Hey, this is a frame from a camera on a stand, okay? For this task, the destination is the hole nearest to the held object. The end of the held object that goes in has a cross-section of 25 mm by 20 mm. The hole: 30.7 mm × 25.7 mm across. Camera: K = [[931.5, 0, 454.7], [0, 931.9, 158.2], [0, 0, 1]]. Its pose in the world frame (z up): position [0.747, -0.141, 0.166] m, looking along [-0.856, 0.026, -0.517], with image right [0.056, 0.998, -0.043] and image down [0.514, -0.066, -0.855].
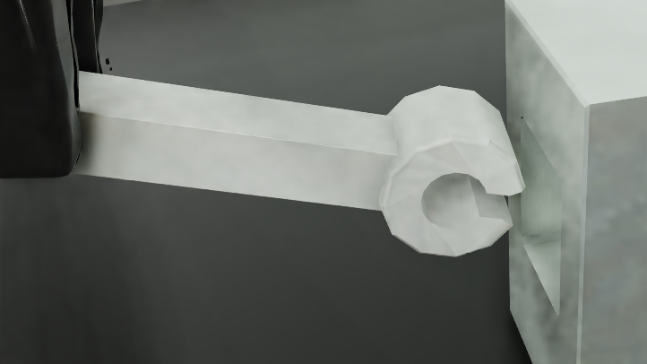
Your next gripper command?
Swing the held object's rear end 15.8° down in the image and 4.9° farther from the camera, pivoting on its leading end. Shift the held object 7 mm down in the image and 4 mm farther from the camera. Then slide it straight in.

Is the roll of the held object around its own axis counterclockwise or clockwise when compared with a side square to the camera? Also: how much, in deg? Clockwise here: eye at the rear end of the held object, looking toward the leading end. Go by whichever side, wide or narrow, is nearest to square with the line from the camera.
Clockwise, 30.4°

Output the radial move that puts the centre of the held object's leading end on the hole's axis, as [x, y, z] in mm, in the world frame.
[0.9, 0.2, -8.4]

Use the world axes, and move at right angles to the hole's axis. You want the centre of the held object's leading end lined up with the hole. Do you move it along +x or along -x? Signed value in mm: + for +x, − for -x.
1
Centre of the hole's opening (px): (539, 214)
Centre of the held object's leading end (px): (510, 179)
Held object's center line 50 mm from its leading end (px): (236, 142)
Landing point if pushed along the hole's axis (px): (538, 174)
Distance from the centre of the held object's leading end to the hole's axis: 8 mm
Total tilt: 16.5°
